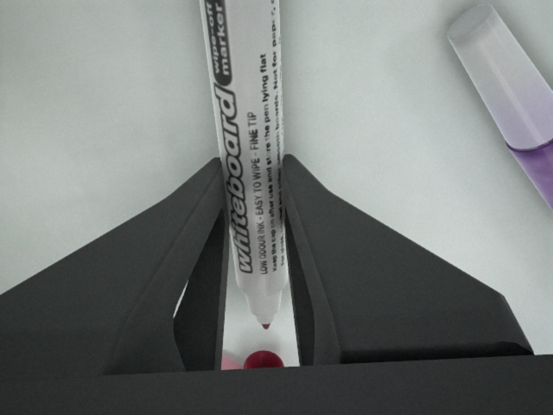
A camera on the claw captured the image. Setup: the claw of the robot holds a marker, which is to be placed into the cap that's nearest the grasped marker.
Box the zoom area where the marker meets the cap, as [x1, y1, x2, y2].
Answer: [190, 235, 370, 415]
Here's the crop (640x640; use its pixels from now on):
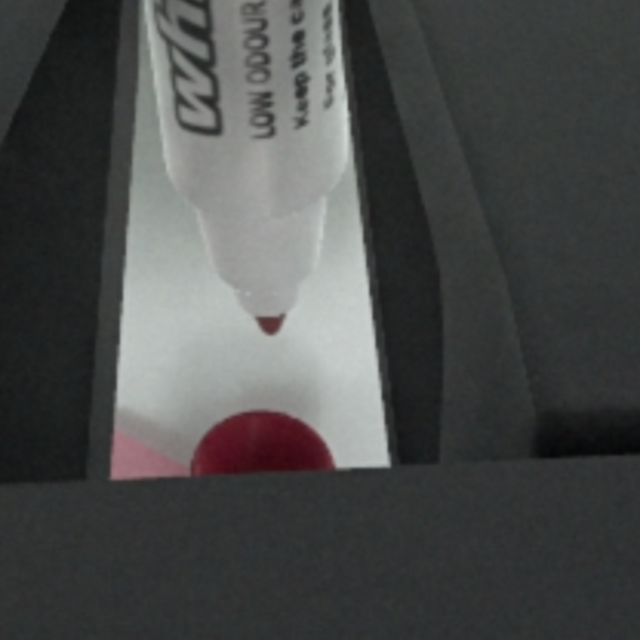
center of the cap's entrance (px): [263, 470]
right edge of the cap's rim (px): [328, 475]
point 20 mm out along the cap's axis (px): [272, 347]
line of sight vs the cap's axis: 34.5 deg
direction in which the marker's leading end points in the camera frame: [0.04, 0.81, 0.58]
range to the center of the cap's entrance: 16.9 cm
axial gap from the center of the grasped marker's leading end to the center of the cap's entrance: 19.7 mm
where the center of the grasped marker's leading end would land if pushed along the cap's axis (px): [262, 454]
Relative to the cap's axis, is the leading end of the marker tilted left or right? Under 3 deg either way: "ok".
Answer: right
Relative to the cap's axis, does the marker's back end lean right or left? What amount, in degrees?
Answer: left, 5.7 deg
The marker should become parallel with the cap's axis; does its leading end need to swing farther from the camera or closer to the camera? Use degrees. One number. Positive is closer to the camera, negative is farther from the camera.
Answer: 1.4
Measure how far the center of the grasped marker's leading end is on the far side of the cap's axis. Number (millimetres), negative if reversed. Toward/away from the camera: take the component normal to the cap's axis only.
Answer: 2.0
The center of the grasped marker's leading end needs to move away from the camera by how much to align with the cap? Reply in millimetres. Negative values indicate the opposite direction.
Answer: -2.0
